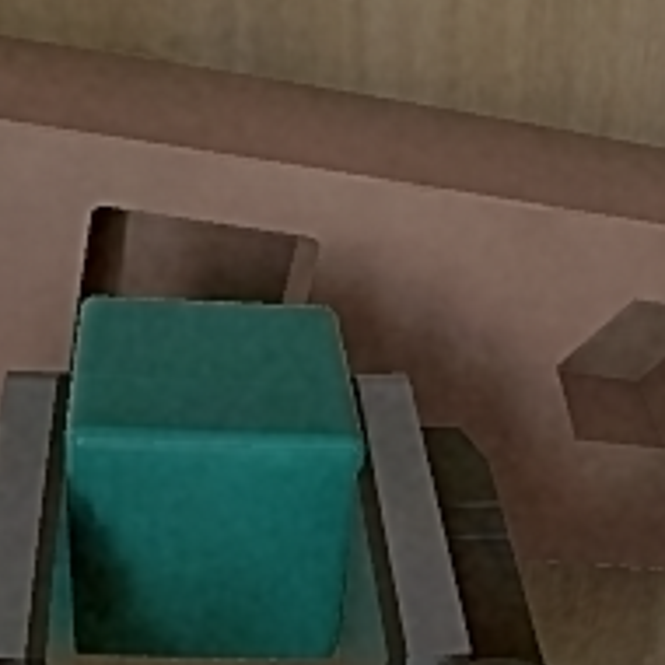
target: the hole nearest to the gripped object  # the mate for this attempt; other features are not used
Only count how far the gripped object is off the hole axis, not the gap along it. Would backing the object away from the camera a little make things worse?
No

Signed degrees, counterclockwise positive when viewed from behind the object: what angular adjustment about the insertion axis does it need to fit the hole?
-6

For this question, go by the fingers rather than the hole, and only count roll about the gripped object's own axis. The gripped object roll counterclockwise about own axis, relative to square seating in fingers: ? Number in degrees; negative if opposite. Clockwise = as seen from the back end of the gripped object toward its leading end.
-2

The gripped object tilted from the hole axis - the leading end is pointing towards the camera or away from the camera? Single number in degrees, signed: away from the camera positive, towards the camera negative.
+7

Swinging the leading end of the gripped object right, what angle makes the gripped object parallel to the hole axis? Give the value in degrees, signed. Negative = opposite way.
+1

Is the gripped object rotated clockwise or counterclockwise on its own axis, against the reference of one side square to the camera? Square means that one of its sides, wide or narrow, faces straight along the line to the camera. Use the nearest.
clockwise

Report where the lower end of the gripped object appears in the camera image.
(202, 407)

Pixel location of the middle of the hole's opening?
(188, 317)

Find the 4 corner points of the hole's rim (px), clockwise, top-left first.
(92, 204), (322, 238), (276, 417), (65, 389)

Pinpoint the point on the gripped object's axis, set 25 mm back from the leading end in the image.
(209, 555)

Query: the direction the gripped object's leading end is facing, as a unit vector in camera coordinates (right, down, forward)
[-0.13, -0.43, 0.89]

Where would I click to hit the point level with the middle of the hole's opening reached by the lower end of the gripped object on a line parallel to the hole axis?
(202, 286)

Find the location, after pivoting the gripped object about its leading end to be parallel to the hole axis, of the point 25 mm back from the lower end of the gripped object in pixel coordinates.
(204, 578)

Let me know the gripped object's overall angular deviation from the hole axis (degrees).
7°

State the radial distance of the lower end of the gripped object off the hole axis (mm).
4.9 mm
